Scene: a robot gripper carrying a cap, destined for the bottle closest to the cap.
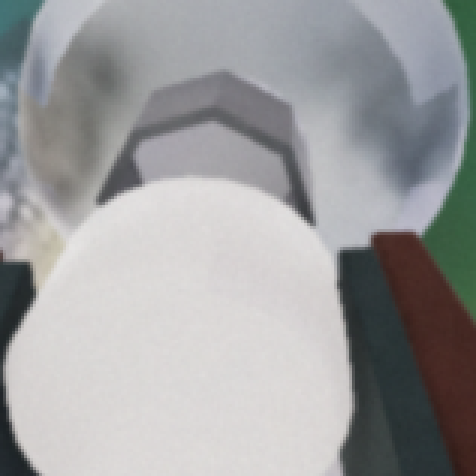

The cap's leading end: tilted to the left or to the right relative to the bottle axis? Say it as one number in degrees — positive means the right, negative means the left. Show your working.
Leading end at x=195, y=310
10 mm back along its center line: x=191, y=370
If it were straight, that would be at x=183, y=368
The difference has a component of 8.0 px to the right
At about 11.64 px/mm, that's 8.0 / 11.64 = 0.7 mm
Its rear end leans asin(0.7 / 10) = 4° that way, so its leading end points to the left
Final answer: -4
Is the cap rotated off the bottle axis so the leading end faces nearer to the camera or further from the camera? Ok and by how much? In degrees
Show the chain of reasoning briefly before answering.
Leading end at x=195, y=310
10 mm back along its center line: x=191, y=370
If it were straight, that would be at x=183, y=368
The difference has a component of 0.4 px further from the camera
At about 9.38 px/mm, that's 0.4 / 9.38 = 0.0 mm
Its rear end leans asin(0.0 / 10) = 0° that way
Final answer: 0 deg
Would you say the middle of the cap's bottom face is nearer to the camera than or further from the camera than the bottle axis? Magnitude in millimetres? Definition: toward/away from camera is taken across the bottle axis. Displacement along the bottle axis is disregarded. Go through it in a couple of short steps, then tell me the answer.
Leading end at x=195, y=310, bottle at x=206, y=211
Gap along the axis ≈ 11.2 mm
Pushed straight on, it lands at x=206, y=257
Its miss has a component of 44.6 px further from the camera
Scale that way ≈ 8.37 px/mm
Offset = 44.6 / 8.37 = 5.3 mm
Final answer: Further, 5.3 mm
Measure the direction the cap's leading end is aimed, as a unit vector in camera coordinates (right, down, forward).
[0.04, -0.37, 0.93]
